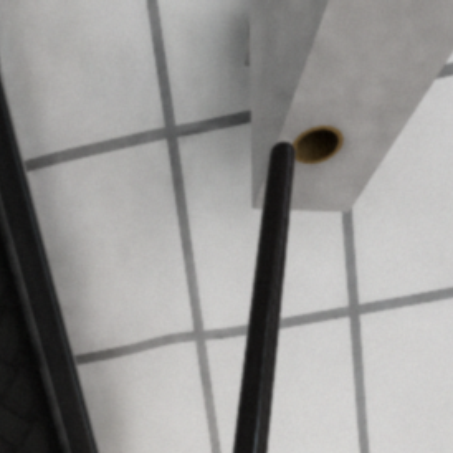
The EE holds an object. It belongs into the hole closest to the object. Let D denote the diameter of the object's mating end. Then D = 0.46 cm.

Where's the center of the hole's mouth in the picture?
(316, 145)
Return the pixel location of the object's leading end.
(283, 148)
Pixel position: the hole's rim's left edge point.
(295, 149)
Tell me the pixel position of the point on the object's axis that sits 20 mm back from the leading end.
(269, 274)
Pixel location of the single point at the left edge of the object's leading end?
(269, 149)
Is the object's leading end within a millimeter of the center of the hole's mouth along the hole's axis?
no
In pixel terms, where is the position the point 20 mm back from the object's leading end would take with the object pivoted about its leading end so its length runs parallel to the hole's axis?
(285, 275)
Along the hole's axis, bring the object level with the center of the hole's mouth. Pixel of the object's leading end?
(282, 112)
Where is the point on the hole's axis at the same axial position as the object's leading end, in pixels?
(317, 179)
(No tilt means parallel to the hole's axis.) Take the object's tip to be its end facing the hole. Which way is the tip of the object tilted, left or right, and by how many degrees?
Right, 7 degrees
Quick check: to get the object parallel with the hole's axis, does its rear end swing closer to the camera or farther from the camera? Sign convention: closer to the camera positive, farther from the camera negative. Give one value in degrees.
-2
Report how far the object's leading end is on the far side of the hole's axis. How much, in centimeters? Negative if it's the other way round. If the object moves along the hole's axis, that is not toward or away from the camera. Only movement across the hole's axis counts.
-0.9
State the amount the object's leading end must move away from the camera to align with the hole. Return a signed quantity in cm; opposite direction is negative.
0.9
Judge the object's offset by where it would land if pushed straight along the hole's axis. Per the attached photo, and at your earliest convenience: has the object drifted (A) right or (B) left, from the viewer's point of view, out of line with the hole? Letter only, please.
B
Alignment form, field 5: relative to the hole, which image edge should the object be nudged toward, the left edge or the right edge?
Right edge
